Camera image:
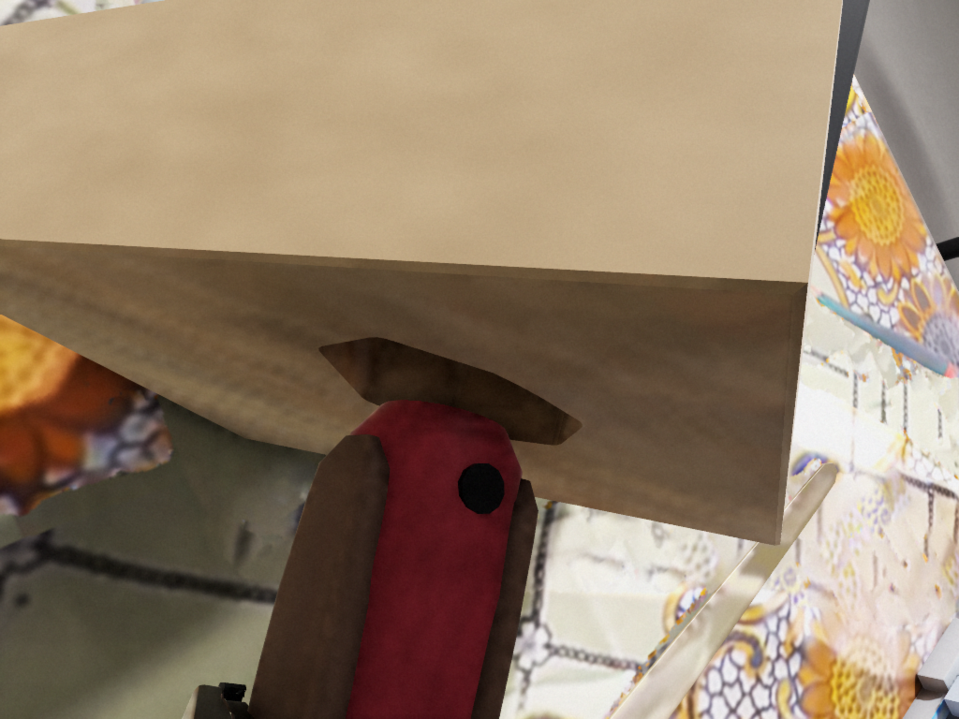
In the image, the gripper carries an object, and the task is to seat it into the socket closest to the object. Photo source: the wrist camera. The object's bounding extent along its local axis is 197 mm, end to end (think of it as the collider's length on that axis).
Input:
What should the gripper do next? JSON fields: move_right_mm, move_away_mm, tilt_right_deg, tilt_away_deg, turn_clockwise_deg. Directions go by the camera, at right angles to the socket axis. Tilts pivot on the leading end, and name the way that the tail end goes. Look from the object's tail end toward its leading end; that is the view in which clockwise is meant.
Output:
{"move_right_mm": -0.4, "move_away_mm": -4.3, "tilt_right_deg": -4, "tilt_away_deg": 0, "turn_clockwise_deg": 0}
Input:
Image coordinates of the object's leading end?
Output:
(445, 415)
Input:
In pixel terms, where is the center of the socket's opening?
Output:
(447, 398)
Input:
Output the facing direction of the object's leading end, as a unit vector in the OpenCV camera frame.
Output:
[0.20, -0.92, 0.33]
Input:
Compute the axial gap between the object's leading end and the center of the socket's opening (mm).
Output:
1 mm
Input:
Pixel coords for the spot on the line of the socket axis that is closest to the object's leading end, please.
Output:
(445, 406)
